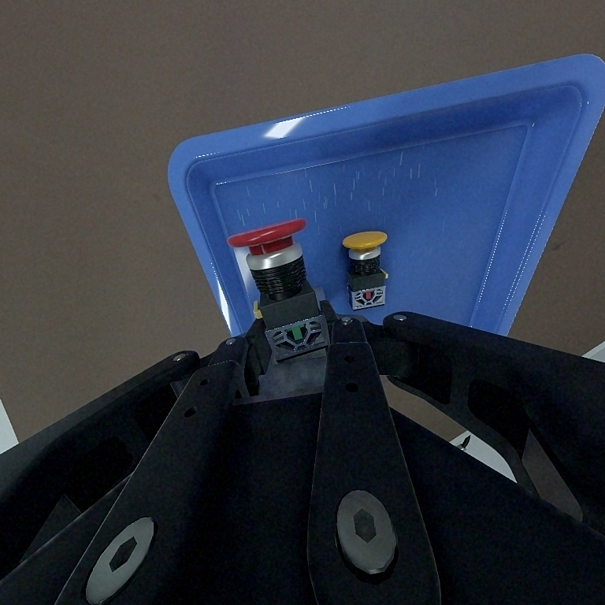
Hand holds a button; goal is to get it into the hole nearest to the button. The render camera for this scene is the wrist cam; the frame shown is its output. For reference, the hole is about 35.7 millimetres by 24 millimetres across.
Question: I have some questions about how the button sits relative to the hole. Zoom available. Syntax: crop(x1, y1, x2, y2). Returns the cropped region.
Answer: crop(170, 200, 400, 430)
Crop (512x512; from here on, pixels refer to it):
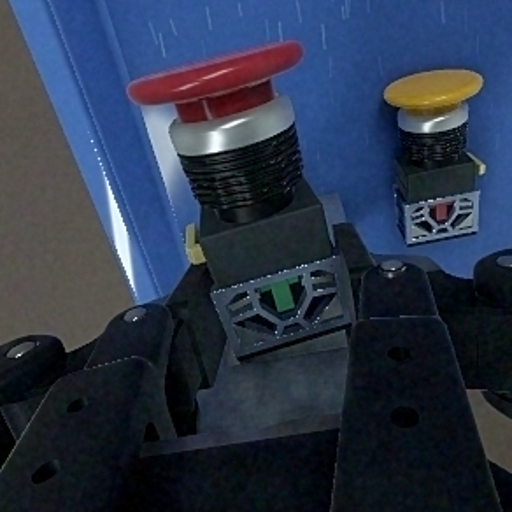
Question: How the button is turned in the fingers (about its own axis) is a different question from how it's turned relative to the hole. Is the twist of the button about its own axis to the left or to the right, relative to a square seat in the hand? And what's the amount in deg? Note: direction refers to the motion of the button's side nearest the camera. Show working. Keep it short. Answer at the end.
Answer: Across its leading end, its midline runs from [236, 338] to [344, 305]
Square in the fingers, that would run from [236, 332] to [346, 310]
So it's rolled about 8° to the right
=> 8° right
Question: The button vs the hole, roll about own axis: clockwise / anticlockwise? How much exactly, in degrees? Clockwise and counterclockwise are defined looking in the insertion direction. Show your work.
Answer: Across its leading end, its midline runs from [236, 338] to [344, 305]
Matched to the hole, that would run from [236, 331] to [346, 311]
So it's rolled about 10° anticlockwise
=> 10° anticlockwise
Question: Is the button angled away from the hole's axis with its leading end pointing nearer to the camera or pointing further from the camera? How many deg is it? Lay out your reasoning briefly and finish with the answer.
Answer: If it were straight, the button would be seen about 52° from end-on
It's seen about 50° from end-on
Its back end leans 52 - 50 = 2° nearer to the camera, so its leading end points further from the camera
=> 2° further
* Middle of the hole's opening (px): [285, 328]
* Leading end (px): [290, 321]
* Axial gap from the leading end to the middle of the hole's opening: 0.5 mm
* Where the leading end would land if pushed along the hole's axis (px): [291, 322]
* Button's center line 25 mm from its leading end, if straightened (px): [272, 253]
